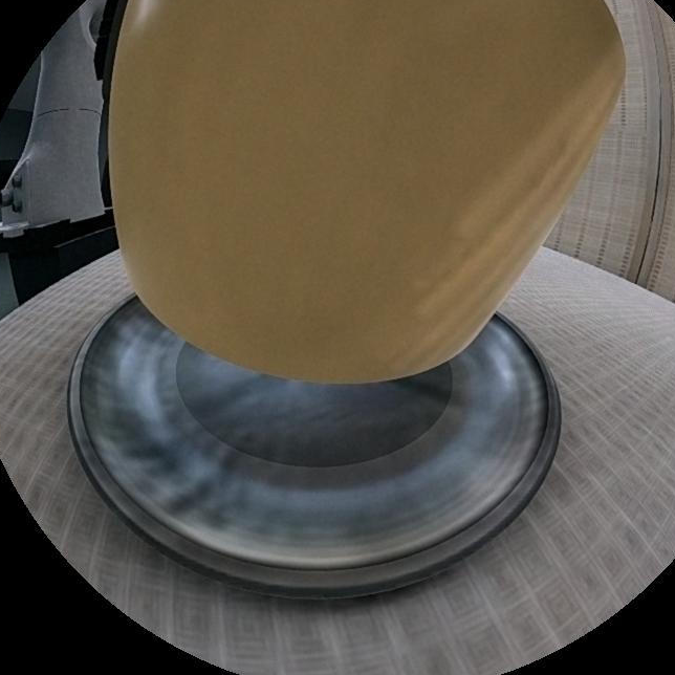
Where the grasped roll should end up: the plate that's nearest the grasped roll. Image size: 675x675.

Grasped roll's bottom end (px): x=318, y=216
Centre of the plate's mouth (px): x=316, y=315
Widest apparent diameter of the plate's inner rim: 468 px
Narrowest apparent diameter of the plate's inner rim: 305 px
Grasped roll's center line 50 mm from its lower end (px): x=380, y=27
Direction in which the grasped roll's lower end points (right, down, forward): [-0.31, 0.74, 0.59]
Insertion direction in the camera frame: [-0.12, 0.93, 0.34]
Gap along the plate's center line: 28.5 mm
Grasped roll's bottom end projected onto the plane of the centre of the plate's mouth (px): x=312, y=314
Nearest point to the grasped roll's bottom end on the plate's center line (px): x=323, y=216
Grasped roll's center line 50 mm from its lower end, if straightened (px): x=341, y=42

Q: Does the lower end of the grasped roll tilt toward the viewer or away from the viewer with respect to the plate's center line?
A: Away
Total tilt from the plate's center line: 21 degrees
